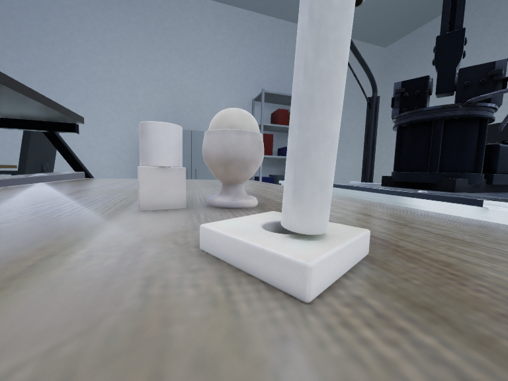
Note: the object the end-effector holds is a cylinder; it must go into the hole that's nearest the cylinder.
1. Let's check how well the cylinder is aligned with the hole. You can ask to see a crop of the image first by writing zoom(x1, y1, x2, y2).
zoom(220, 10, 460, 250)
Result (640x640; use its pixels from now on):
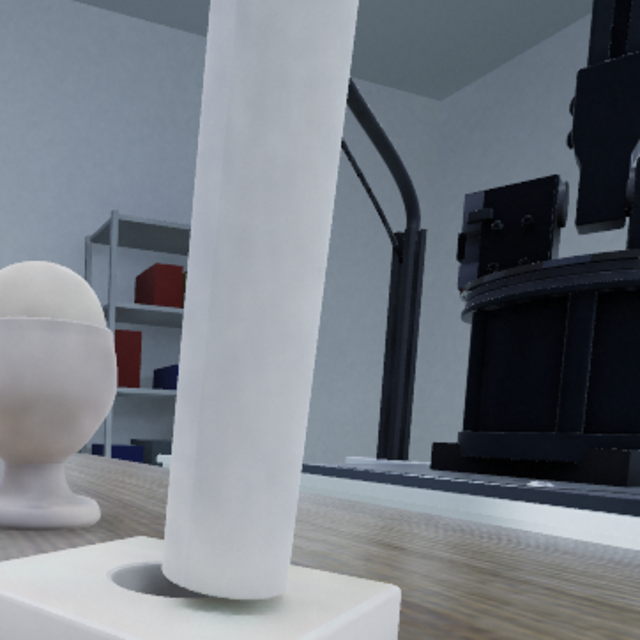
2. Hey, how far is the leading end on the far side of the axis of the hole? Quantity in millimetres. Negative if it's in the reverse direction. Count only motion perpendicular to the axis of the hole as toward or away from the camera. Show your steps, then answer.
Leading end at (222, 578), hole at (175, 577)
Gap along the axis ≈ 2.3 mm
Pushed straight in, it lands at (221, 596)
Its miss has a component of 15.0 px nearer to the camera
Scale that way ≈ 2.08 px/mm
Offset = 15.0 / 2.08 = 7.2 mm
Final answer: -7.2
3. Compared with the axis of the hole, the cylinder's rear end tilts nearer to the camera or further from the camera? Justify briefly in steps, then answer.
If it were straight, the cylinder would be seen about 76° from end-on
It's seen about 73° from end-on
Its rear end leans 76 - 73 = 3° nearer to the camera, so its leading end points further from the camera
Final answer: Nearer
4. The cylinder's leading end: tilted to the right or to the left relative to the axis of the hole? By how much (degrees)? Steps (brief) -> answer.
Leading end at (222, 578)
50 mm back along its center line: (276, 133)
If it were straight, that would be at (245, 146)
The difference has a component of 29.0 px to the right
At about 9.44 px/mm, that's 29.0 / 9.44 = 3.1 mm
Its rear end leans asin(3.1 / 50) = 4° that way, so its leading end points to the left
Final answer: Left, 4°
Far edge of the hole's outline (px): (178, 563)
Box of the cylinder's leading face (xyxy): [161, 559, 286, 601]
